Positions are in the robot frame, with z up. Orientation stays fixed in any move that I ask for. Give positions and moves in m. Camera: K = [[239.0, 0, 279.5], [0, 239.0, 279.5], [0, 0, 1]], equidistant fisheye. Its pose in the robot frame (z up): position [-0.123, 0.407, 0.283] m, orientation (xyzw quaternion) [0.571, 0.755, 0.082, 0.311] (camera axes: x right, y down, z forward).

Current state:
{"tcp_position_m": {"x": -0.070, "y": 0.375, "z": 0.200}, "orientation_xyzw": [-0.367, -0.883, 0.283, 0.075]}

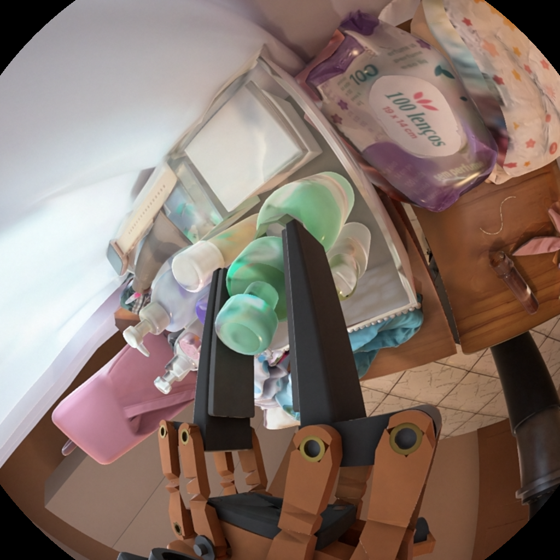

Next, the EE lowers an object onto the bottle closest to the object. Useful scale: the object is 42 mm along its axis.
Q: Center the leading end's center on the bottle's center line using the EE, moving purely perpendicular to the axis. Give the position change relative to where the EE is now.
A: {"x": 0.000, "y": -0.011, "z": 0.000}
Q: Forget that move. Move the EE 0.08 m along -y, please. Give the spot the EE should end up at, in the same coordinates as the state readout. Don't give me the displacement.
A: {"x": -0.070, "y": 0.295, "z": 0.200}
